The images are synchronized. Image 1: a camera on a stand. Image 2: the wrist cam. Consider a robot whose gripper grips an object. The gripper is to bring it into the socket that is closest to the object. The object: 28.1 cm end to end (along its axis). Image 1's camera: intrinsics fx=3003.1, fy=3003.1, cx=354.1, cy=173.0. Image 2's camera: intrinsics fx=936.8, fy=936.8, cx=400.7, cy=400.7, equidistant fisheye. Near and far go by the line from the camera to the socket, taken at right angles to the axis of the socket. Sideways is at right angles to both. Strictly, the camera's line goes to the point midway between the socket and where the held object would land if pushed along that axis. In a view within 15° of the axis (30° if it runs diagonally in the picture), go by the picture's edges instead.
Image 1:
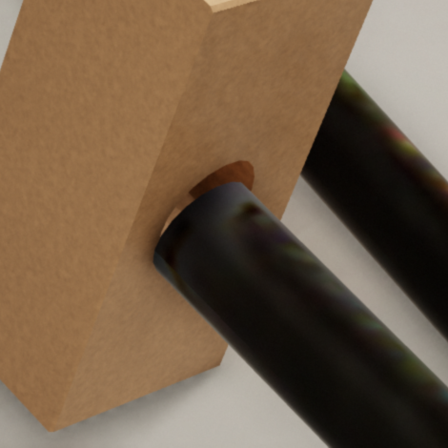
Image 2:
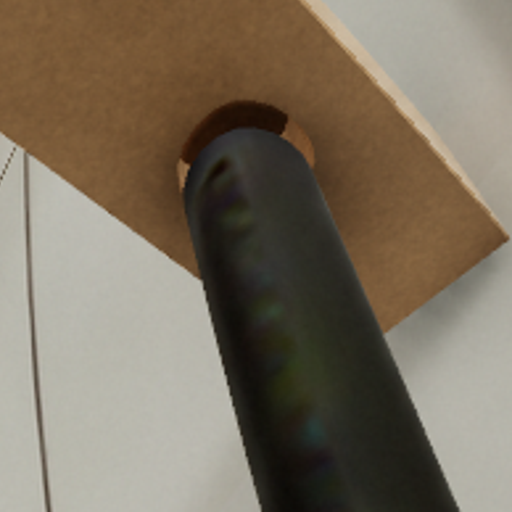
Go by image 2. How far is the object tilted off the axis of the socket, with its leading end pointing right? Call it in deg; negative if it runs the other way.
2
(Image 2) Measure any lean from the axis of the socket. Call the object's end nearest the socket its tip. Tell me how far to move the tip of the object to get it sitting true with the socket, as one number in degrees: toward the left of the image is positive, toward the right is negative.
2°
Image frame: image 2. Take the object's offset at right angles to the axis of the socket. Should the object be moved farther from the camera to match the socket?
No
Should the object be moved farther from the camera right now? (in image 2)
No
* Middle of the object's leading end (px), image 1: (200, 227)
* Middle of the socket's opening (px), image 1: (208, 209)
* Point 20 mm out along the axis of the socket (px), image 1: (292, 292)
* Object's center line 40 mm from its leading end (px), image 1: (367, 396)
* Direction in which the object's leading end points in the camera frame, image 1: [-0.64, -0.62, 0.45]
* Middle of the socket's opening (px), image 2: (243, 164)
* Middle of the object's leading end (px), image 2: (245, 186)
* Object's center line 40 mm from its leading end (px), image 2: (318, 402)
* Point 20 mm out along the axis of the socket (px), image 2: (279, 254)
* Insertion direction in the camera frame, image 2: [-0.33, -0.71, 0.63]
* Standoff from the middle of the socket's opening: 1.1 mm
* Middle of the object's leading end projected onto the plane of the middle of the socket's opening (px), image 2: (243, 181)
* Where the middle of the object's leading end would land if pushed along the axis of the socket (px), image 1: (196, 222)
